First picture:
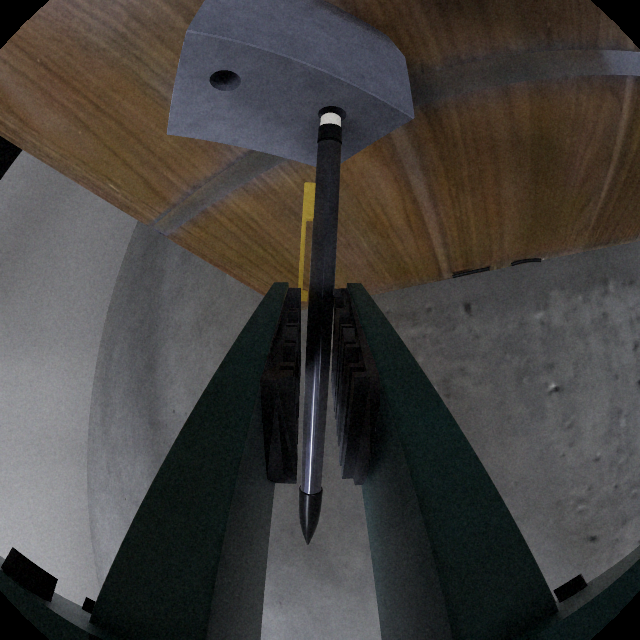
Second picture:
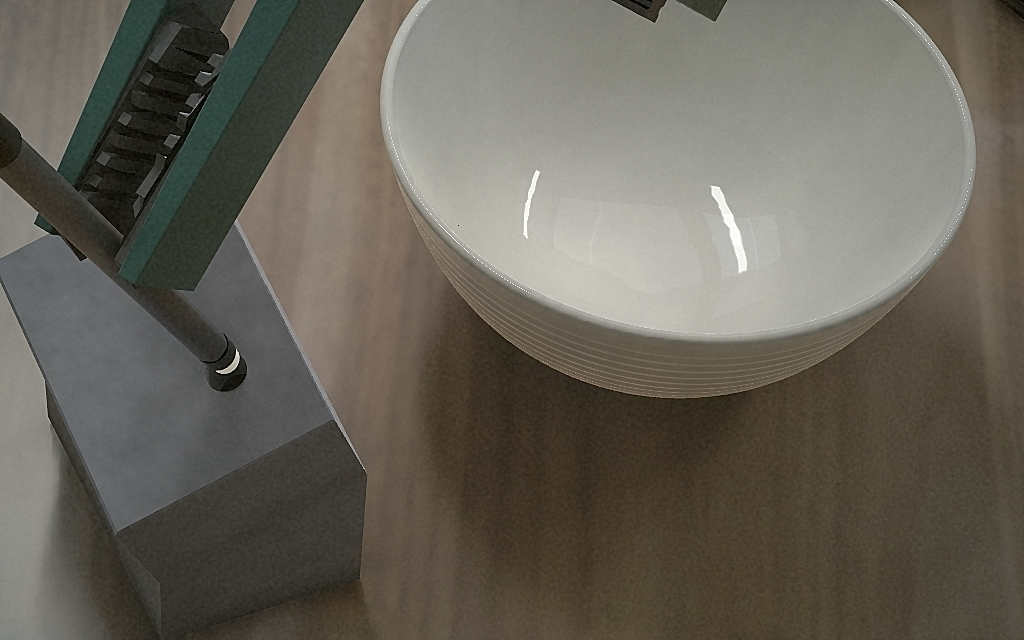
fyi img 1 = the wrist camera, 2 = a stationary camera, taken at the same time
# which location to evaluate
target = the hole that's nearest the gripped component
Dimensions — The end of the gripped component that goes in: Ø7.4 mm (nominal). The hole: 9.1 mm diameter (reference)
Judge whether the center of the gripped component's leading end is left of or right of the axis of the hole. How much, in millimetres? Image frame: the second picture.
0.6 mm right

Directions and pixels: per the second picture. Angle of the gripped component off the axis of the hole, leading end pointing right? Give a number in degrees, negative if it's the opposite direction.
4

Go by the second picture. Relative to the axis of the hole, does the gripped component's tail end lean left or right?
left

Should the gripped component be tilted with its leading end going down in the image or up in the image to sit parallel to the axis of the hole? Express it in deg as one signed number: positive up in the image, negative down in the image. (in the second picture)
-5

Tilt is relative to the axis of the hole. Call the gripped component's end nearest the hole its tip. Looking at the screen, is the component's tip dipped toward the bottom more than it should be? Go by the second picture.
No

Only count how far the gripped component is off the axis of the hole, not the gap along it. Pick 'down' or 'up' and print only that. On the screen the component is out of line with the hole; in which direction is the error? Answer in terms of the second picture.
up

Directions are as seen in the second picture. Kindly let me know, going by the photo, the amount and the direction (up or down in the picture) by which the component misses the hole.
Up, 1.5 mm
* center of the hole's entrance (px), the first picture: x=332, y=114
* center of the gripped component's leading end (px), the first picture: x=331, y=116
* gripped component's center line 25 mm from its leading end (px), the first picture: x=327, y=187
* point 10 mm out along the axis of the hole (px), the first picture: x=331, y=138
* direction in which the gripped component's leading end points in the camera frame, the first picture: [0.05, -0.99, -0.11]
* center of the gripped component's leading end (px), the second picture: x=226, y=360
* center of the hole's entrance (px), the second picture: x=226, y=371
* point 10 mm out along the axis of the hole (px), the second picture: x=213, y=353
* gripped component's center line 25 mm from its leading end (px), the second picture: x=187, y=324
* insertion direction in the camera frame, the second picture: [0.15, 0.38, 0.91]
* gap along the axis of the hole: 2.2 mm
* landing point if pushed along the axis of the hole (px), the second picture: x=229, y=364
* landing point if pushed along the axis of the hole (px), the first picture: x=331, y=111
